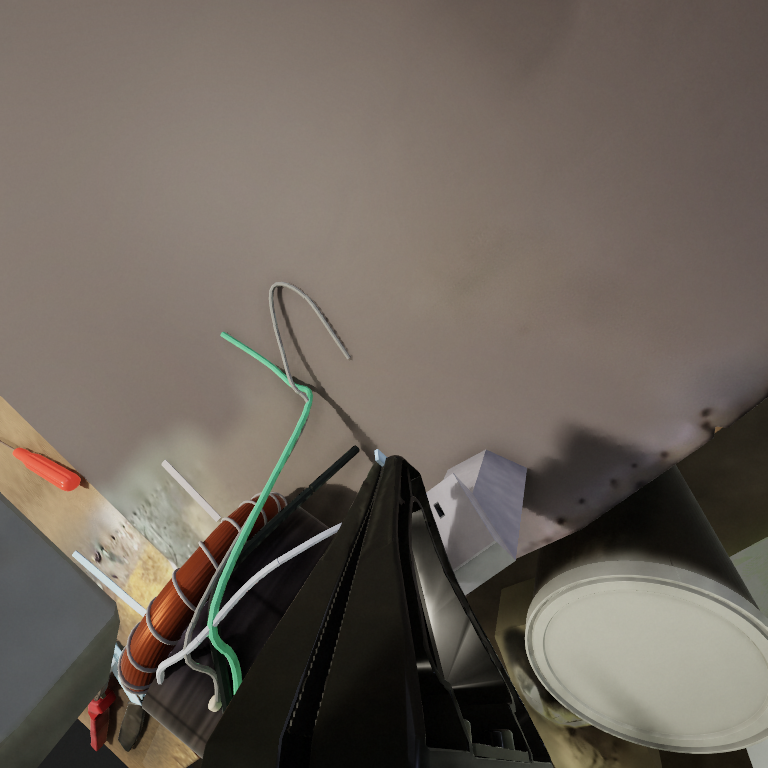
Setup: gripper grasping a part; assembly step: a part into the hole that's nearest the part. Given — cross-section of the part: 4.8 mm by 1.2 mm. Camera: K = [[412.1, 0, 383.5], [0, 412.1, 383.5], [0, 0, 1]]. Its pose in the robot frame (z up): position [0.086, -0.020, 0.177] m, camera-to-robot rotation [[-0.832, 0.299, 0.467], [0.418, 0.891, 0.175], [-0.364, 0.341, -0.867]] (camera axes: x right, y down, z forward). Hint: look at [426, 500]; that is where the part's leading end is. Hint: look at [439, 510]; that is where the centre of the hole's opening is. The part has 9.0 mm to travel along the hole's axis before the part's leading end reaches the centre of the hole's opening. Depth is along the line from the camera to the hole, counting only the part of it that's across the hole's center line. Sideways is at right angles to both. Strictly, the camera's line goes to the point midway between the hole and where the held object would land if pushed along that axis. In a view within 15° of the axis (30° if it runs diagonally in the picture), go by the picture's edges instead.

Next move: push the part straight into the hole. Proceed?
No. Twist the part 12 degrees counterclockwise, as seen from its tail end. Then slide it straight in.

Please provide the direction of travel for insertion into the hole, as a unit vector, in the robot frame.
[0.00, 0.87, -0.50]

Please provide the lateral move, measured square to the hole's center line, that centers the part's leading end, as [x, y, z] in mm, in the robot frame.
[0.0, -0.2, -0.4]
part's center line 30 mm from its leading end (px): [379, 456]
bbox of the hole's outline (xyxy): [434, 502, 444, 517]
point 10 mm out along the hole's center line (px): [425, 497]
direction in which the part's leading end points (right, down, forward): [0.54, 0.60, 0.59]
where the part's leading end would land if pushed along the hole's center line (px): [439, 511]
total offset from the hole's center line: 0 mm
